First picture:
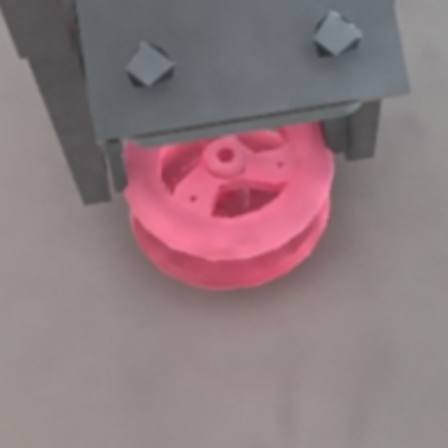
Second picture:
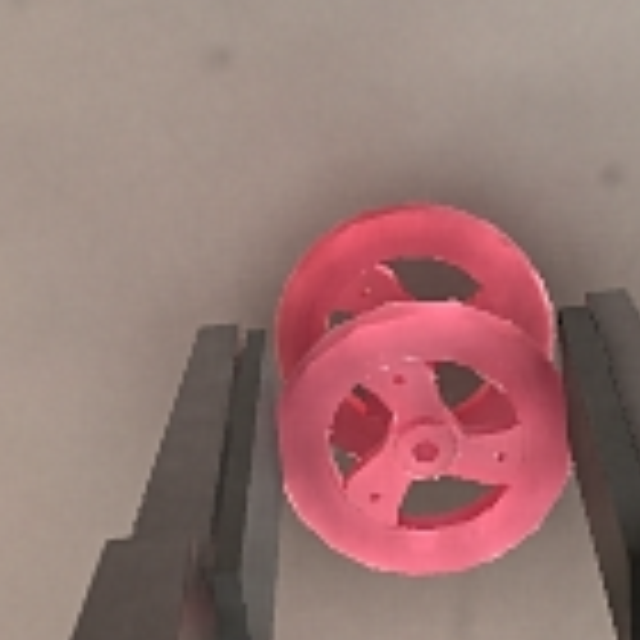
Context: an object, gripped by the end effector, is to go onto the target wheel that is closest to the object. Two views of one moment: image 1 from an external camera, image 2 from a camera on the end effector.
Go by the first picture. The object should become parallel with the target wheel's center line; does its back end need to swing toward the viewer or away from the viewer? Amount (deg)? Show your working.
If it were straight, the object would be seen about 41° from end-on
It's seen about 33° from end-on
Its back end leans 41 - 33 = 8° toward the viewer, so its leading end points away from the viewer
Answer: 8° away
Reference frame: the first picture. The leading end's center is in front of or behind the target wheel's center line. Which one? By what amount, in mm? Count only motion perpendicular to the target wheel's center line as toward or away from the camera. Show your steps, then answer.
The first picture: leading end at [227, 174], target wheel at [227, 194]
The second picture: leading end at [423, 427], target wheel at [414, 346]
Let g be the gap along the axis, d the offset away from the first picture's camera, and s the offset to the right in the first picture
s ≈ 0.5 mm
In the first picture it looks 3.0 mm out along the axis: 0.64 g + 0.77 d = 3.0
In the second picture it looks 8.3 mm out along the axis: 0.32 g - 0.95 d = 8.3
Solving: g = 10.8 mm, d = -5.1 mm
Answer: 5.1 mm in front
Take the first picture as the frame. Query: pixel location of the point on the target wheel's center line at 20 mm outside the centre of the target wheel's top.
[215, 106]
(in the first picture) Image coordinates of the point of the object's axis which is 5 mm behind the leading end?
[225, 155]
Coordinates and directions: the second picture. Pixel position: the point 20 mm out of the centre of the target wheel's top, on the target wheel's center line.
[418, 413]
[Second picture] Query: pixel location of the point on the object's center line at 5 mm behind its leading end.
[425, 452]
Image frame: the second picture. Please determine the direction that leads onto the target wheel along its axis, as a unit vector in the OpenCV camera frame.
[0.00, -0.21, 0.98]
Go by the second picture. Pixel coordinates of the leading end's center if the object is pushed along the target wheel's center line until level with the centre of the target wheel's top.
[421, 391]
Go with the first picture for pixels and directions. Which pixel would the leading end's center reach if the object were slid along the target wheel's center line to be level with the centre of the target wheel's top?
[234, 220]
